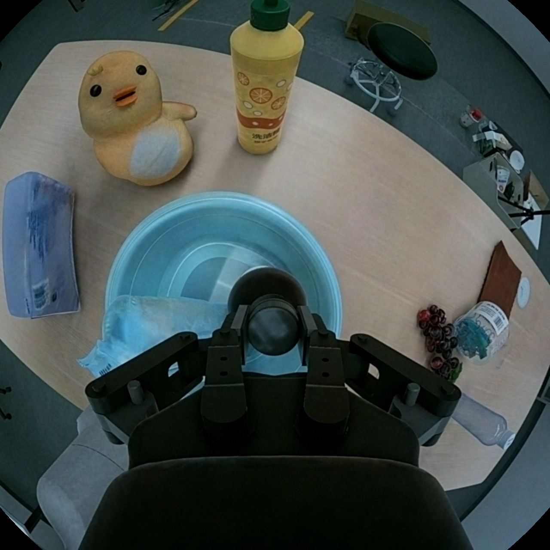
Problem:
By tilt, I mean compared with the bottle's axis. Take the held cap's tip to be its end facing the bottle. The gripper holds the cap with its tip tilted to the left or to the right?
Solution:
The tip is tilted to the right.

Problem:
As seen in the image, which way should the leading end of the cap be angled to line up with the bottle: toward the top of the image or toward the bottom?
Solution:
bottom
